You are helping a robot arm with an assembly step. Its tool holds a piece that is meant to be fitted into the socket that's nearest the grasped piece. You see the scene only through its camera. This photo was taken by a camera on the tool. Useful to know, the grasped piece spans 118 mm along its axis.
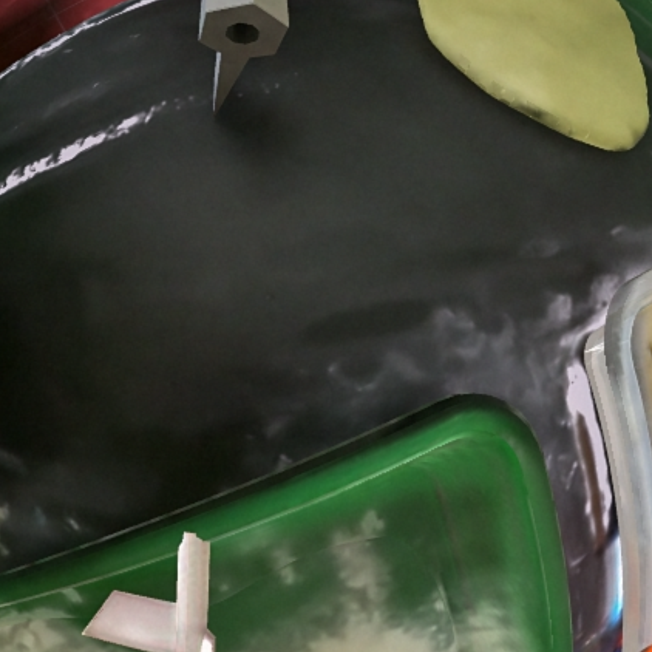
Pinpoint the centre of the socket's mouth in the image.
(242, 33)
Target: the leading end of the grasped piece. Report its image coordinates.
(194, 528)
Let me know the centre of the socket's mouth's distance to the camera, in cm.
12.2 cm
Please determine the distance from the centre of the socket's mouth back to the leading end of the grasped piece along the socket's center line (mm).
118.0
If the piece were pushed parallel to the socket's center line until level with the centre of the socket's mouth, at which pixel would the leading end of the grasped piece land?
(218, 32)
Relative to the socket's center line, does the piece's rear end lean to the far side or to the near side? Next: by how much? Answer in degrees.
1° to the near side
